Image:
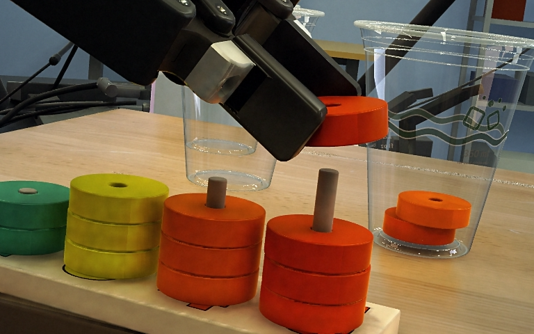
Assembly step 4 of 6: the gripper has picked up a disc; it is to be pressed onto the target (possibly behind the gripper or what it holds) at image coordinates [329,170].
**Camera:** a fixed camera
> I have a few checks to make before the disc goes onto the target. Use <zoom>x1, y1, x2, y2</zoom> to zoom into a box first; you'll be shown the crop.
<zoom>250, 60, 410, 220</zoom>
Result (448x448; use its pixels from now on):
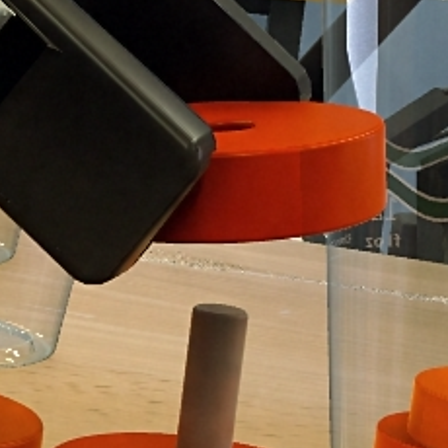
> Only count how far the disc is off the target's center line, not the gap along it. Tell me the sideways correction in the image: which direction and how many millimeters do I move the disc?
Right, 0.7 mm
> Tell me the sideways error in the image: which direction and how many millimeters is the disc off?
Left, 0.7 mm
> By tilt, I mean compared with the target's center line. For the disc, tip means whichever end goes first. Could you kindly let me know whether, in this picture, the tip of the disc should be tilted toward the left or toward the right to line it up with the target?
The tip should be tilted toward the left.
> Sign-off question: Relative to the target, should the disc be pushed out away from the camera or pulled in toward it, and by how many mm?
Out away from the camera, 7.8 mm
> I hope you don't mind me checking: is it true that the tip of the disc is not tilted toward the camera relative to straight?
Yes
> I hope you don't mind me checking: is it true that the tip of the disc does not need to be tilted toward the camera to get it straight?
No
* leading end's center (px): (227,211)
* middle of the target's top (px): (221,308)
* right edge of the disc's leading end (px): (386,206)
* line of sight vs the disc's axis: 79°
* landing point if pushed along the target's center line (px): (213,320)
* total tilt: 9°
